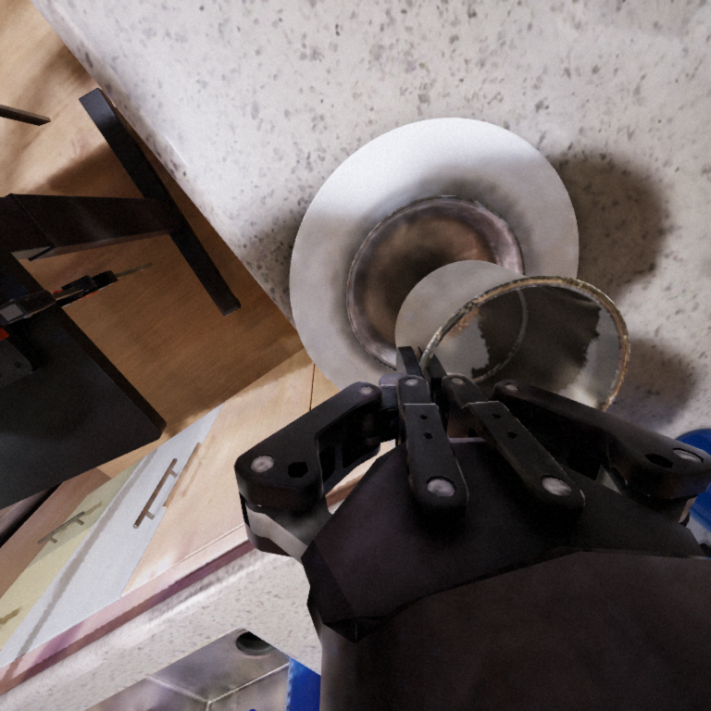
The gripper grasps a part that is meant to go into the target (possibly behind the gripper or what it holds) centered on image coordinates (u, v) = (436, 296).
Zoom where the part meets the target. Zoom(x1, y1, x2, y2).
zoom(260, 120, 660, 520)
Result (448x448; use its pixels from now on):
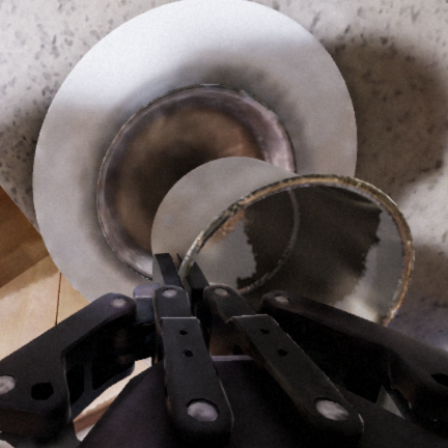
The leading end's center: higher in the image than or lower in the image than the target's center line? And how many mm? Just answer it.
lower, 16.6 mm
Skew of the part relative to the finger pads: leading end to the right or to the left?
left
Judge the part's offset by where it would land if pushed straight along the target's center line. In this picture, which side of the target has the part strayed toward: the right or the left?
It has strayed toward the right.
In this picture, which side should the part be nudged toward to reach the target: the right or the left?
It should be nudged toward the left.
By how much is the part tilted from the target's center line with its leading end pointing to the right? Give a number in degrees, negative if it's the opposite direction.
+1
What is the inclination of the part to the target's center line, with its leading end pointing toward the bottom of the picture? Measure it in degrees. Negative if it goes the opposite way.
0
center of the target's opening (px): [197, 197]
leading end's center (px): [224, 233]
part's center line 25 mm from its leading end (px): [240, 248]
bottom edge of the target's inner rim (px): [188, 284]
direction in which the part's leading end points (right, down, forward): [-0.06, -0.41, 0.91]
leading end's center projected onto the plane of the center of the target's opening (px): [211, 221]
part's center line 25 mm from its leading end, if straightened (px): [241, 248]
